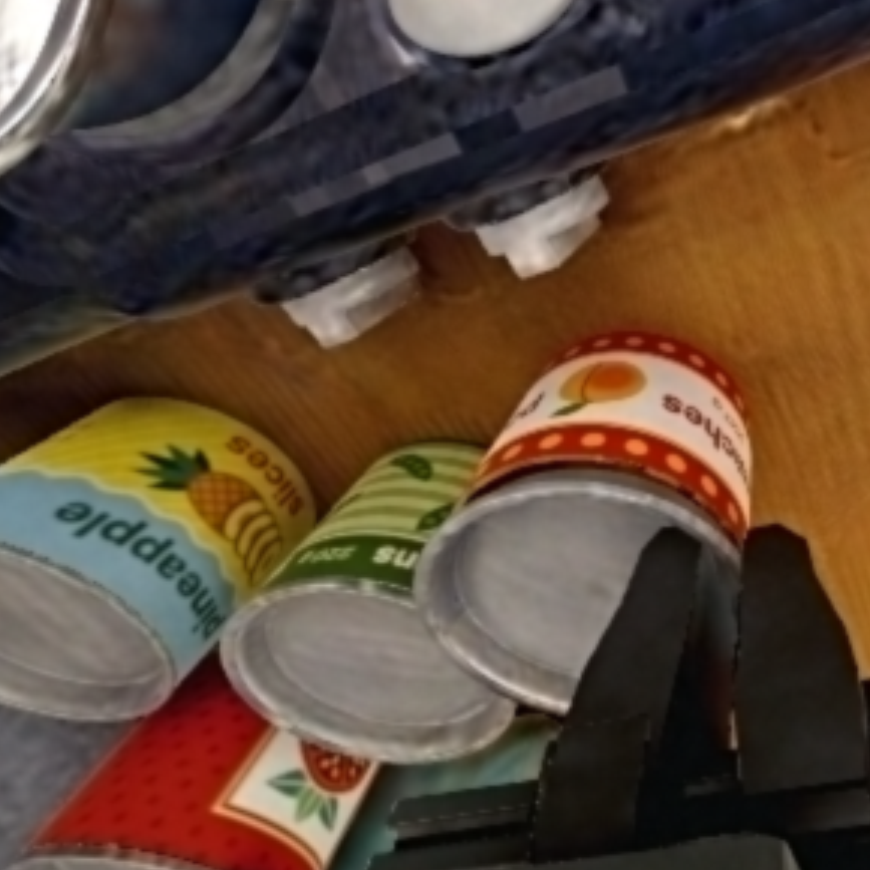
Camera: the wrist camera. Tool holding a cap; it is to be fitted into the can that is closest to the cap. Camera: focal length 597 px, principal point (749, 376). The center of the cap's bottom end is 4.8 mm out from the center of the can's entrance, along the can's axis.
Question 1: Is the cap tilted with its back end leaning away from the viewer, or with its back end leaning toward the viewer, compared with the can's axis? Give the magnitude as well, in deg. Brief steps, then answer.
If it were straight, the cap would be seen about 51° from end-on
It's seen about 50° from end-on
Its back end leans 51 - 50 = 1° toward the viewer, so its leading end points away from the viewer
Final answer: 1° toward

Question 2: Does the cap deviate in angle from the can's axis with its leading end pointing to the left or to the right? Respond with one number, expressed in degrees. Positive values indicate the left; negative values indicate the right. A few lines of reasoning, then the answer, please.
Leading end at (601, 583)
10 mm back along its center line: (589, 624)
If it were straight, that would be at (589, 624)
The difference has a component of 0.3 px to the right
At about 5.27 px/mm, that's 0.3 / 5.27 = 0.1 mm
Its back end leans asin(0.1 / 10) = 1° that way, so its leading end points to the left
Final answer: 1

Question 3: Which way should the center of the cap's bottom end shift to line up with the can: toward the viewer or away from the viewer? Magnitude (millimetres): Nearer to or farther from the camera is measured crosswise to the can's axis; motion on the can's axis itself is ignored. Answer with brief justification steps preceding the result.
Leading end at (601, 583), can at (596, 575)
Gap along the axis ≈ 4.8 mm
Pushed straight in, it lands at (606, 565)
Its miss has a component of 12.0 px toward the viewer
Scale that way ≈ 3.23 px/mm
Offset = 12.0 / 3.23 = 3.7 mm
Final answer: 3.7 mm away
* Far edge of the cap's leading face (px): (574, 669)
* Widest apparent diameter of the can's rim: 298 px
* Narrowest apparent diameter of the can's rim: 201 px
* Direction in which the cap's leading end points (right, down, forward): [0.01, -0.49, 0.87]
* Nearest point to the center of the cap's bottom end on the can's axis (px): (591, 593)
